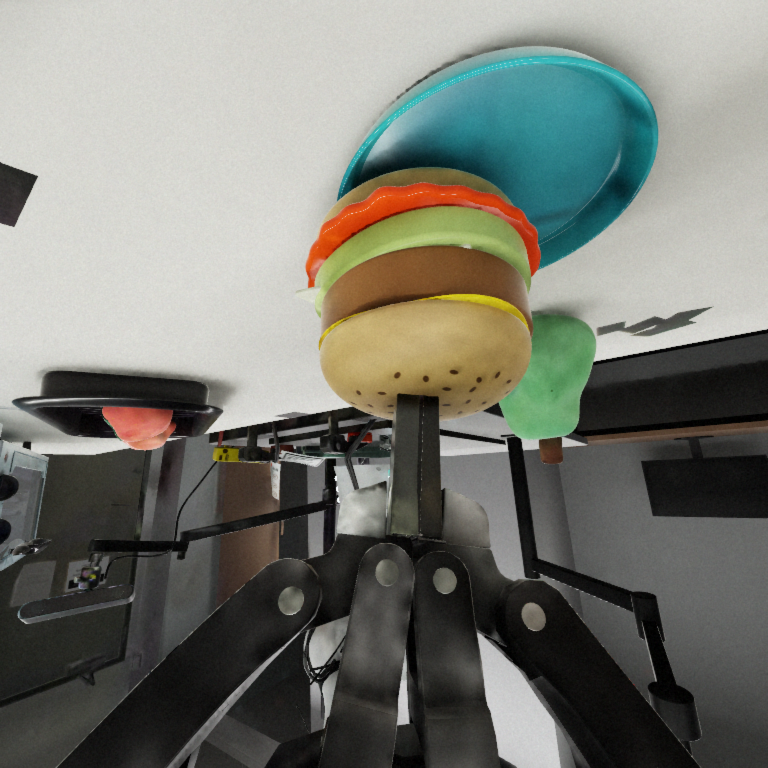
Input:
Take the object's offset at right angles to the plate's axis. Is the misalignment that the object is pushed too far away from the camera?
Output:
Yes
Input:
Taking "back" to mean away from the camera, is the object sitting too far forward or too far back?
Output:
too far back
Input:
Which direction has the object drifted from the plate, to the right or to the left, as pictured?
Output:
It has drifted to the left.
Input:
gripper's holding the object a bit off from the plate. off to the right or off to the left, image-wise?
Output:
to the left
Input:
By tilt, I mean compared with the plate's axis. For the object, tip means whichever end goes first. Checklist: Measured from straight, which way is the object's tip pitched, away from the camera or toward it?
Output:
The tip is pitched 4° away from the camera.
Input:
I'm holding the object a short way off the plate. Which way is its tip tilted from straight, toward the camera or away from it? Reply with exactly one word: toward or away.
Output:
away
